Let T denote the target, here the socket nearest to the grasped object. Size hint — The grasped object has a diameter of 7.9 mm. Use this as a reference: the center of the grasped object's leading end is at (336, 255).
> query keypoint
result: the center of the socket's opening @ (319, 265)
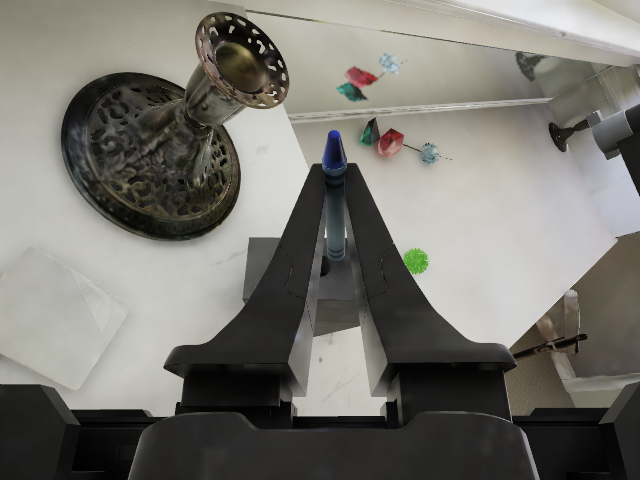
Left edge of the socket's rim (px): (307, 266)
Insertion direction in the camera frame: [0.04, 0.45, 0.89]
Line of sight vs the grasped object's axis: 25 deg
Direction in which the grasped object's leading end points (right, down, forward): [0.04, 0.45, 0.89]
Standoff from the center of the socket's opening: 5 mm
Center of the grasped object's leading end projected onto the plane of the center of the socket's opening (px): (336, 260)

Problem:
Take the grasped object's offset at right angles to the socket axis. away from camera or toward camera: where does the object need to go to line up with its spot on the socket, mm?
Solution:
toward camera, 2 mm

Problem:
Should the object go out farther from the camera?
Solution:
No

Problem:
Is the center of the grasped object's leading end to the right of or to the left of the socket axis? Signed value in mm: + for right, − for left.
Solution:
8
